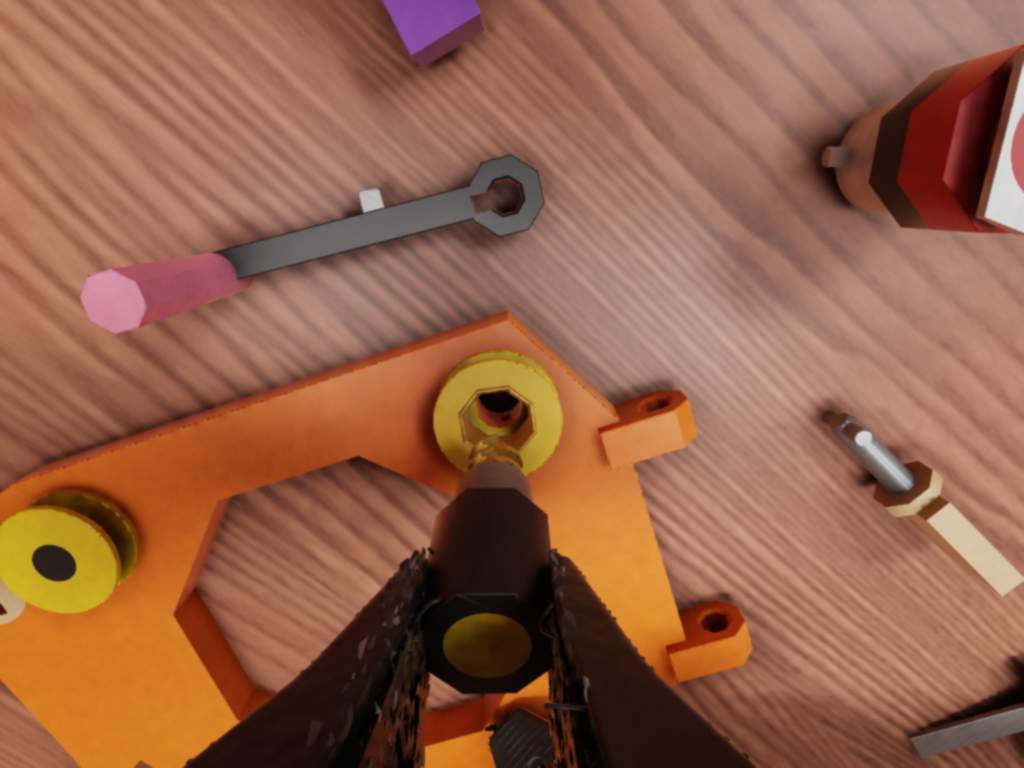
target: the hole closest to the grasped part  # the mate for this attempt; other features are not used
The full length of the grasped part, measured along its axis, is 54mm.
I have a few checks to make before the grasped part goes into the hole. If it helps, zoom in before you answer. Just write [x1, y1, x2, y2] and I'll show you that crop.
[390, 350, 640, 600]
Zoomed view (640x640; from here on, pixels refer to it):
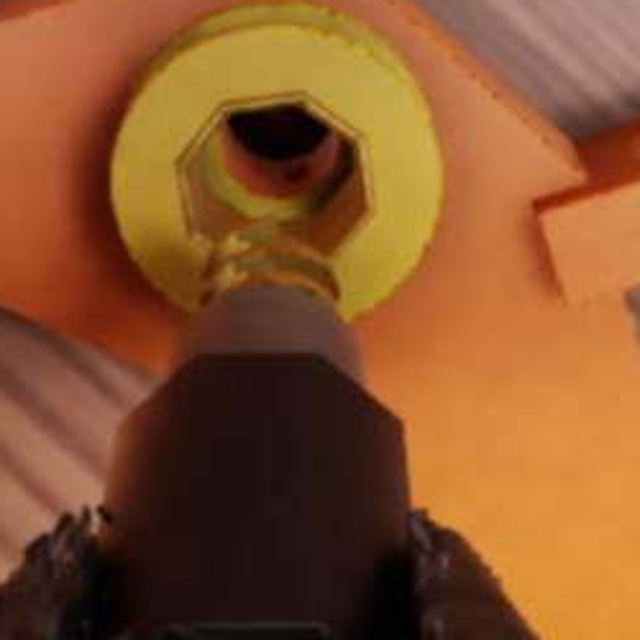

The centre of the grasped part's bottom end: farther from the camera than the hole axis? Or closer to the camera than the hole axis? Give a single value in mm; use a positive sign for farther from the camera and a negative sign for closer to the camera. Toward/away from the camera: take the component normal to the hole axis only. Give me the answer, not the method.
0.3

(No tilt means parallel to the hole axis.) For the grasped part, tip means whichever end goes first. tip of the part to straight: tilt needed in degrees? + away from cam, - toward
+7°
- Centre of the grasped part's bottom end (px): [270, 269]
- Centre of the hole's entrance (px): [276, 188]
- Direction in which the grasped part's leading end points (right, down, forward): [0.00, -0.41, 0.91]

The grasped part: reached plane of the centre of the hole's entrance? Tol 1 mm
No
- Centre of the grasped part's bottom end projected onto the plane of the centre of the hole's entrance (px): [273, 191]
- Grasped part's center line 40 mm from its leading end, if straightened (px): [261, 527]
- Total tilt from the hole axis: 7 deg
